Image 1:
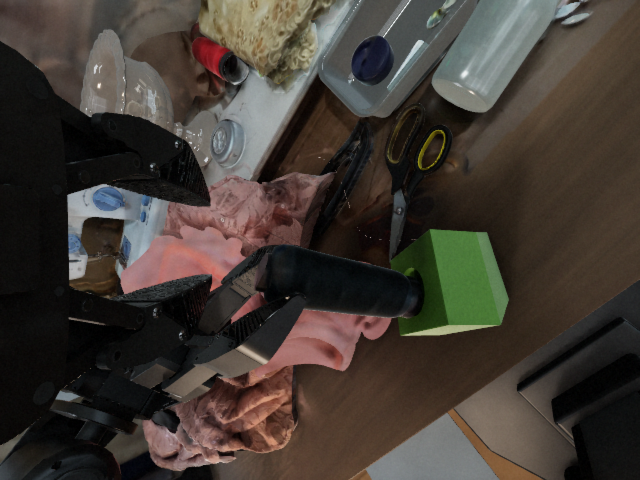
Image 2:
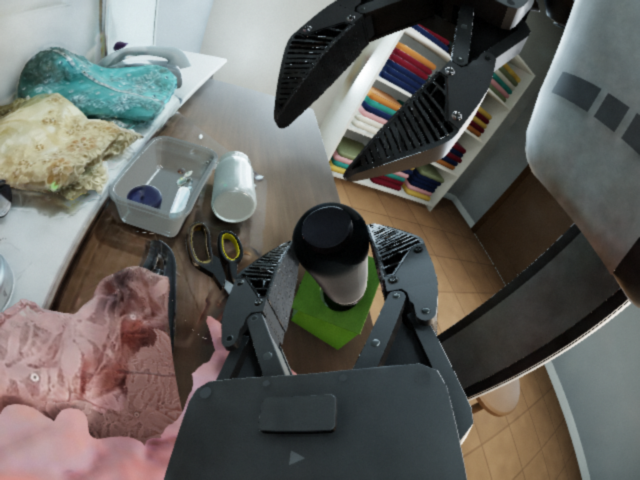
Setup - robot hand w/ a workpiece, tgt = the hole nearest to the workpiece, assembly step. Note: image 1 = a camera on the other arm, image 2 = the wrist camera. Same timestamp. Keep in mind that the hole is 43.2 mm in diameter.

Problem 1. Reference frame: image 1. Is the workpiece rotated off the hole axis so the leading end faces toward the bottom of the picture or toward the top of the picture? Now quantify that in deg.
down, 8°
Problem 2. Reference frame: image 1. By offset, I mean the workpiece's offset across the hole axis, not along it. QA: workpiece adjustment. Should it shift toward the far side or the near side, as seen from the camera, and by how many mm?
Far side, 5 mm
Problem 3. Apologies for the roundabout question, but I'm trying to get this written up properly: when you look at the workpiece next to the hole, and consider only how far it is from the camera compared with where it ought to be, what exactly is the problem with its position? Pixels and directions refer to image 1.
It's too close to the camera
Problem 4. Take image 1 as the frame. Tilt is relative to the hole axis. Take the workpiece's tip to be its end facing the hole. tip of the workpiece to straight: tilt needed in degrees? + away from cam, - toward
-6°
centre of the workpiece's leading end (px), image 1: (409, 296)
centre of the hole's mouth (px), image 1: (411, 291)
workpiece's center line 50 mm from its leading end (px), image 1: (358, 288)
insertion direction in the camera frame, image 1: [0.98, 0.05, 0.18]
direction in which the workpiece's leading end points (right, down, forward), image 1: [0.94, 0.20, 0.26]
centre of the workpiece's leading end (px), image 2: (346, 288)
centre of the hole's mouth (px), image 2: (340, 290)
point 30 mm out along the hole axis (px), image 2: (338, 287)
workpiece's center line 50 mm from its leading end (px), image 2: (341, 272)
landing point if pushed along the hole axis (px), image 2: (347, 288)
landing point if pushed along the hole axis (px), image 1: (414, 297)
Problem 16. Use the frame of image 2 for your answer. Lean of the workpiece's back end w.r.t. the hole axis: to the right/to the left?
left
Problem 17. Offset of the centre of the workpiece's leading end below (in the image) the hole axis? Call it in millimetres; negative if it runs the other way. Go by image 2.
-2
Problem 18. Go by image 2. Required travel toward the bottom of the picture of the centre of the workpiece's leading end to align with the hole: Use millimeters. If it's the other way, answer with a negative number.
2
